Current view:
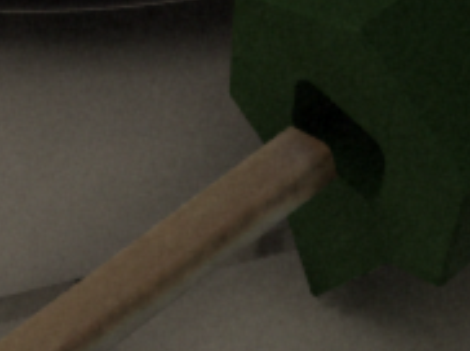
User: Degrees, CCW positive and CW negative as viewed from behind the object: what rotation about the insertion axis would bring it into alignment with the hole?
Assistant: -25.6°
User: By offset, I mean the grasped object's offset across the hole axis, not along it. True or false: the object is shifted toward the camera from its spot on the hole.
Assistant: True
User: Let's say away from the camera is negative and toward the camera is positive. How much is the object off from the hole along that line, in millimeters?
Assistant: +3.0 mm
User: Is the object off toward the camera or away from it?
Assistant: toward
